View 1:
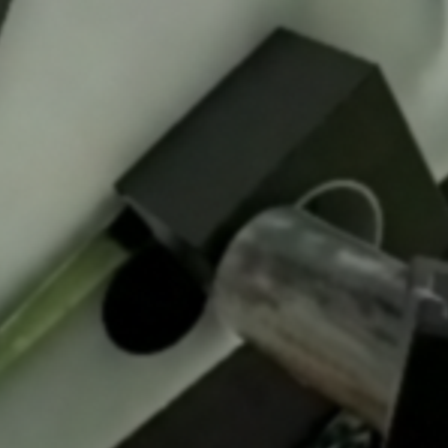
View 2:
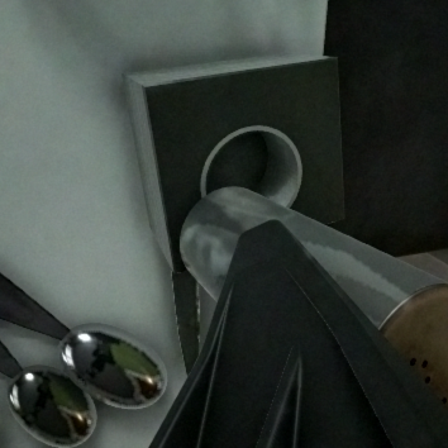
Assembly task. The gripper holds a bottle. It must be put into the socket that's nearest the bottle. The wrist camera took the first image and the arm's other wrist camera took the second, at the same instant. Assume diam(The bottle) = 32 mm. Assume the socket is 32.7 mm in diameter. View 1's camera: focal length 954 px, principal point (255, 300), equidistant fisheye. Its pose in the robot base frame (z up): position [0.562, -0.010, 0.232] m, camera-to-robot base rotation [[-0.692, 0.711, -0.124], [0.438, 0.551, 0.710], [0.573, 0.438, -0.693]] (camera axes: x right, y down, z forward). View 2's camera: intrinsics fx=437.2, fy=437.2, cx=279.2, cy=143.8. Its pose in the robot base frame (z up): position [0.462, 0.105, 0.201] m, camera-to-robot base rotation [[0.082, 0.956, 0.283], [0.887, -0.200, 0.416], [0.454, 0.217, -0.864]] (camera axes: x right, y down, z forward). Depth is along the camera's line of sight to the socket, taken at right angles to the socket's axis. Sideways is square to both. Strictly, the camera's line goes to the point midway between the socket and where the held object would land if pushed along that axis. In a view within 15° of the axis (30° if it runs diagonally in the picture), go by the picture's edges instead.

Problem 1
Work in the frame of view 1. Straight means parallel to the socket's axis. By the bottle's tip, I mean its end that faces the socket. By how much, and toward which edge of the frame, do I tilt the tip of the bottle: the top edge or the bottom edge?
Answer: 3° toward the top edge

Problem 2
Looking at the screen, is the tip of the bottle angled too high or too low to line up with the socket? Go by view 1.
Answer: Too low

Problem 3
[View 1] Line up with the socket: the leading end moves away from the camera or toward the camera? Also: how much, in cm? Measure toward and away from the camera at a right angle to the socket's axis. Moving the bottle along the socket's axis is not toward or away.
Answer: away, 1.5 cm

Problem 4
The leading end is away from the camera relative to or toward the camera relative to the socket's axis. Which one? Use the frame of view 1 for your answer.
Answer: toward

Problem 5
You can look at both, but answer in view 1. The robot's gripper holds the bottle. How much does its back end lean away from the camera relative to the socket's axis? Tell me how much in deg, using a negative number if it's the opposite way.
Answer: 5

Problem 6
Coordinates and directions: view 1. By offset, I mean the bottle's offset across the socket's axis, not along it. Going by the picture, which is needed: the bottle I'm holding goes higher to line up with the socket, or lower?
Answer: higher
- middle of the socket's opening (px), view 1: (326, 249)
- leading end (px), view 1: (268, 271)
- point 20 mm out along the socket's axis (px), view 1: (381, 285)
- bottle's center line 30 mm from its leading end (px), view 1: (363, 329)
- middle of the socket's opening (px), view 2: (254, 179)
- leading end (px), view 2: (228, 236)
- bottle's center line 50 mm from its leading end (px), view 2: (322, 304)
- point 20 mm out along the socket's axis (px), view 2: (282, 200)
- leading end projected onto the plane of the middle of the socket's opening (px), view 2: (225, 232)
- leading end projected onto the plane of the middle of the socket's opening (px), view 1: (261, 266)
